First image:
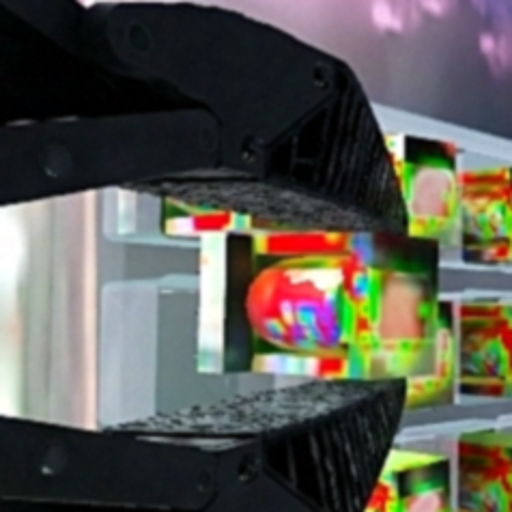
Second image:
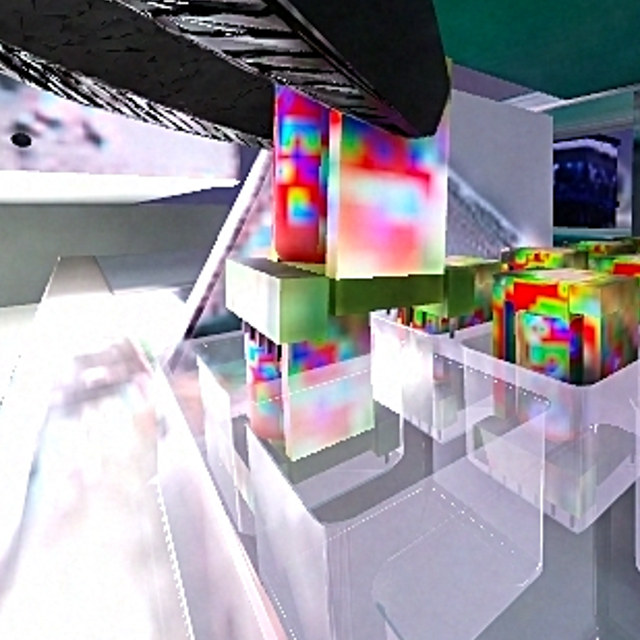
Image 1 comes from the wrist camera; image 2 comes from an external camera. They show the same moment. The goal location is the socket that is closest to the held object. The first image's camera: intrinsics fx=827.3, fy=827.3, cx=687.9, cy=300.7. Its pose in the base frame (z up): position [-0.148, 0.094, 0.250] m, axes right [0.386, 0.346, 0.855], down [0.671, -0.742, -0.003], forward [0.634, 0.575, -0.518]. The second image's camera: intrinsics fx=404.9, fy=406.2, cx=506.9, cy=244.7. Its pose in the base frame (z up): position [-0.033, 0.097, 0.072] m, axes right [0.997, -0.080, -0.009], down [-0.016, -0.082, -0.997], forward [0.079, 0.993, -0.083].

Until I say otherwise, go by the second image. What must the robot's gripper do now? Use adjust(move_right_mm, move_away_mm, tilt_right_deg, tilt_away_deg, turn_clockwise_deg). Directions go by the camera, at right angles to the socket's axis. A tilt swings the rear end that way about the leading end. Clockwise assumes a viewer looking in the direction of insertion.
adjust(7.6, -11.2, -4, -1, 0)
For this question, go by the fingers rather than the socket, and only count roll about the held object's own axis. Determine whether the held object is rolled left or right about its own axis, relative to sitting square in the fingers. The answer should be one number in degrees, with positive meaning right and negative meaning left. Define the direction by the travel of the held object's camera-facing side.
-1
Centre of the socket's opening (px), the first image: x=238, y=355
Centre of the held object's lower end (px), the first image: x=255, y=303
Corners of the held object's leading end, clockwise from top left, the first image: x=196, y=247, x=309, y=256, x=307, y=352, x=193, y=357
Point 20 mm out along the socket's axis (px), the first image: x=284, y=357
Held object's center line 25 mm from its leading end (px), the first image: x=323, y=304
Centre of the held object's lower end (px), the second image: x=350, y=335
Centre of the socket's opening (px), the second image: x=397, y=405
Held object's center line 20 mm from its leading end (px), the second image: x=353, y=232
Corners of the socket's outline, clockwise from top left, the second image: x=235, y=406, x=427, y=350, x=557, y=403, x=325, y=532
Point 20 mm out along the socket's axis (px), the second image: x=393, y=293
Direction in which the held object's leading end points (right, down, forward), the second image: [-0.05, 1.00, 0.04]
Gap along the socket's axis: 10.2 mm
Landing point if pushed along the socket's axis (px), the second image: x=353, y=386
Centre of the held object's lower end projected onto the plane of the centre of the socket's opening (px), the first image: x=232, y=303
